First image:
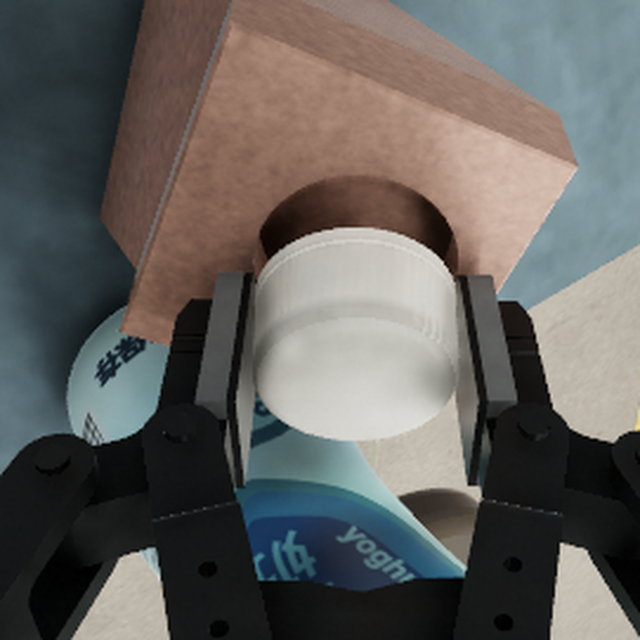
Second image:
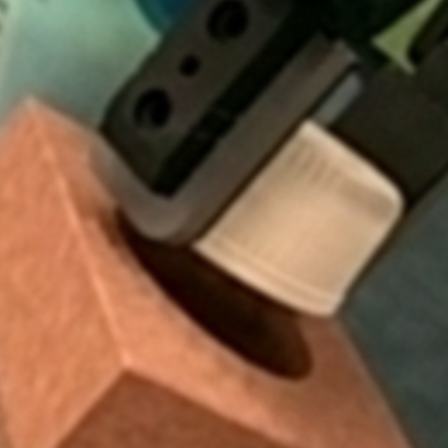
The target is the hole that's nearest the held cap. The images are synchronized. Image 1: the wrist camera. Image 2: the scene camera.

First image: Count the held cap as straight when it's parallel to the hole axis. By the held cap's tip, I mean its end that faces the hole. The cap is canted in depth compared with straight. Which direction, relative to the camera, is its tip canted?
Toward the camera
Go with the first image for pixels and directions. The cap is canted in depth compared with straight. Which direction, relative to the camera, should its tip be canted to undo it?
Away from the camera
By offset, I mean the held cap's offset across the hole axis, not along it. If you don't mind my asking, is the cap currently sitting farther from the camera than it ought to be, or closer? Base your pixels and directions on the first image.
farther
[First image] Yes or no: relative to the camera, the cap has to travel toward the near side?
Yes
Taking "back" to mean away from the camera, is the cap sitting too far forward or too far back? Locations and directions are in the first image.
too far back
